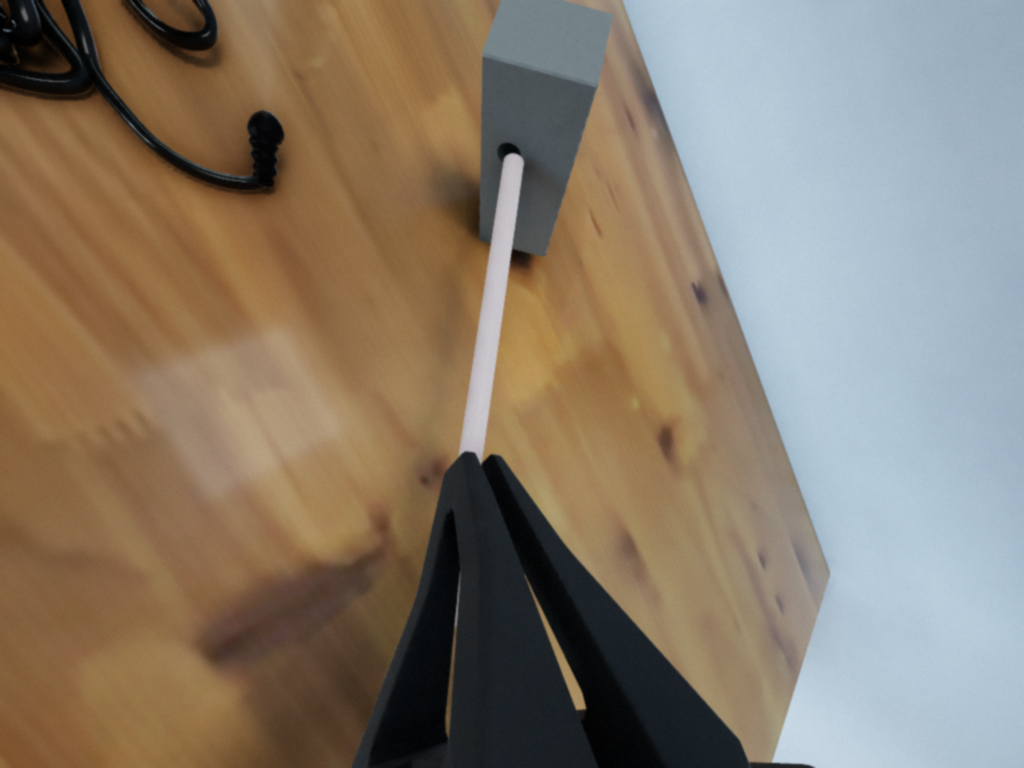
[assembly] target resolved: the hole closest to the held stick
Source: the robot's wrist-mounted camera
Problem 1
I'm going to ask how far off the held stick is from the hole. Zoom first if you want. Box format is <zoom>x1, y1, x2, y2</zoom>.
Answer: <zoom>480, 110, 580, 210</zoom>
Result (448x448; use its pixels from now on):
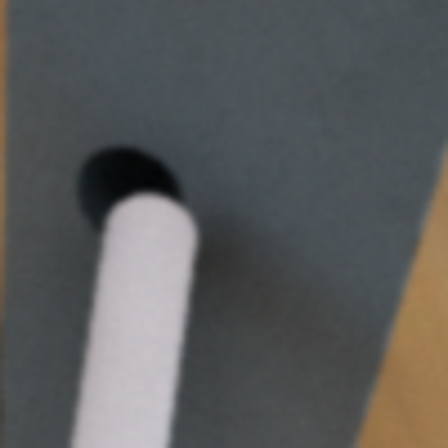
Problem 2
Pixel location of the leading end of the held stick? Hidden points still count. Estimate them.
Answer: [152, 227]
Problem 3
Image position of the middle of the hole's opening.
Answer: [130, 198]
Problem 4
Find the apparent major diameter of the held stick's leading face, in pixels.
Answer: 91
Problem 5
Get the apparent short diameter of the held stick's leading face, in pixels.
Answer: 70
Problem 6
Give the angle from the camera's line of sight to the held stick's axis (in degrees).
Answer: 48
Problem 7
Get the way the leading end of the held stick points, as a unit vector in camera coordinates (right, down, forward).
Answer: [0.13, -0.98, 0.18]
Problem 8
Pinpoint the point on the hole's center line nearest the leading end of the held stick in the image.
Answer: [120, 232]
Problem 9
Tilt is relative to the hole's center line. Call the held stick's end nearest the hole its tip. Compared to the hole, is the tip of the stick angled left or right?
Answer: Left.
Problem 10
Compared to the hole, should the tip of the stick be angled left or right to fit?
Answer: Right.
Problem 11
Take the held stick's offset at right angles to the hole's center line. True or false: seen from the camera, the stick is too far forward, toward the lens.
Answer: True
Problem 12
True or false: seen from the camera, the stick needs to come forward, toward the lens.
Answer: False
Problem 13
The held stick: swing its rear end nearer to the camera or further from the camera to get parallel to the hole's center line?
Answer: Nearer
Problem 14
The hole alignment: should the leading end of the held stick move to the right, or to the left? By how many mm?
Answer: 2.3 mm left
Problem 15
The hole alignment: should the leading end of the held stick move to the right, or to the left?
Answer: Left
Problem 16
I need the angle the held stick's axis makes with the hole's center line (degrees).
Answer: 8
